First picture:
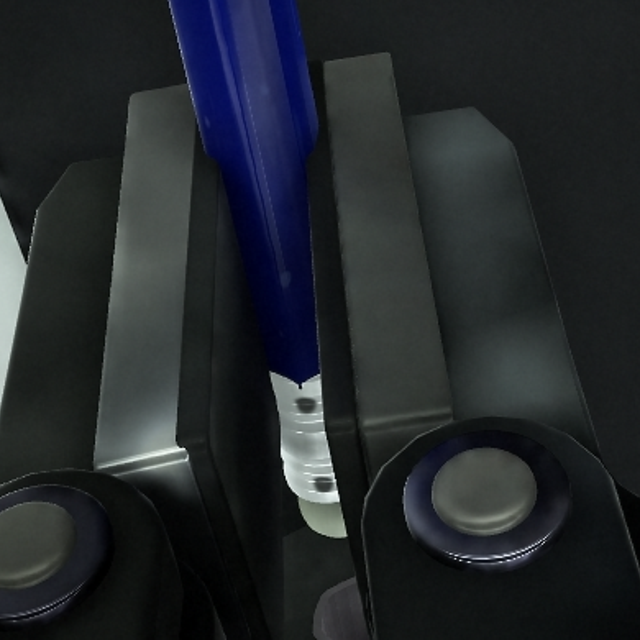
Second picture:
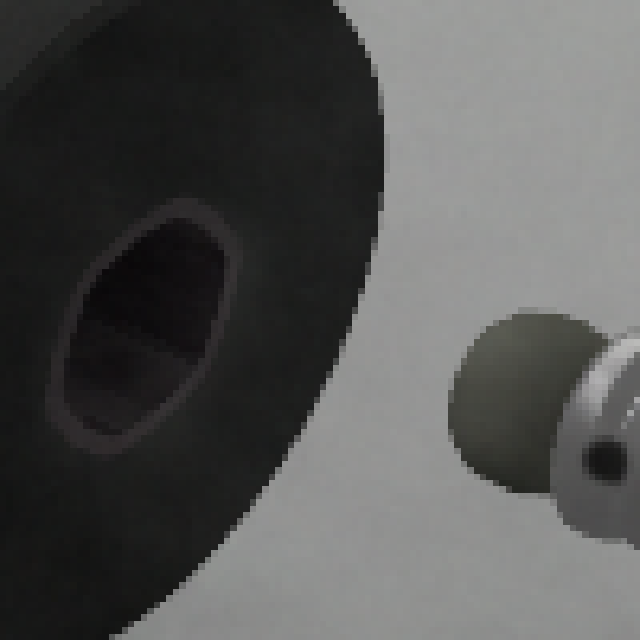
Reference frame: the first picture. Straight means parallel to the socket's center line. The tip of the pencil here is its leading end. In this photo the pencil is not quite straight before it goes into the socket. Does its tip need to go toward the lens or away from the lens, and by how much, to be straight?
Toward the lens, 5°

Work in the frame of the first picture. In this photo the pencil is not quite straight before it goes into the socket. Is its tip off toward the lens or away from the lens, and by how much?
Away from the lens, 5°

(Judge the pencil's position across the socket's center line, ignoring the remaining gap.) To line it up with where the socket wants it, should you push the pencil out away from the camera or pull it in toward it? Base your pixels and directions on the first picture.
Push out

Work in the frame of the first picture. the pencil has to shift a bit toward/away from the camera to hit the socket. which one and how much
away, 3 mm

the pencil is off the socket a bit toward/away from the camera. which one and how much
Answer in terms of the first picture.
toward, 3 mm
